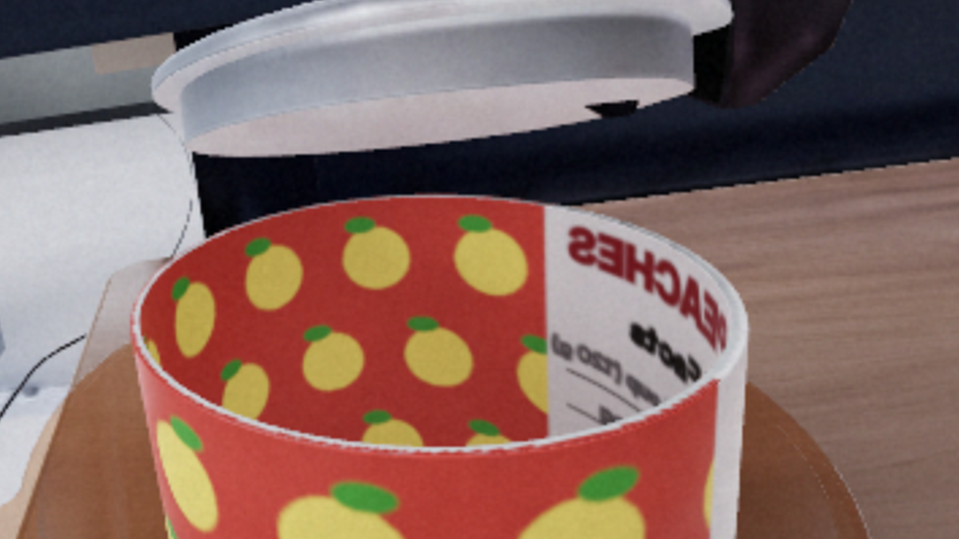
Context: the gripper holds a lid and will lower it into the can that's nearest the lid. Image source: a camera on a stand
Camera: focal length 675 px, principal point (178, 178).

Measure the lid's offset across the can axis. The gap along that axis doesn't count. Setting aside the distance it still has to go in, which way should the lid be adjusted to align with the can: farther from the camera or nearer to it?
Nearer
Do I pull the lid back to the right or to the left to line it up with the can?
left
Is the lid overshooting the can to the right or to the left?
right
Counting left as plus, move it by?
2.8 mm
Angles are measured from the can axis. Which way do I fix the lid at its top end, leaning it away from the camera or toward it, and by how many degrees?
Toward the camera, 18°
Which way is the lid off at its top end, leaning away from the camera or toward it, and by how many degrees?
Away from the camera, 18°
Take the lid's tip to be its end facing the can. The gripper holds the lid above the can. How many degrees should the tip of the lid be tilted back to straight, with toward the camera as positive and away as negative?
-18°
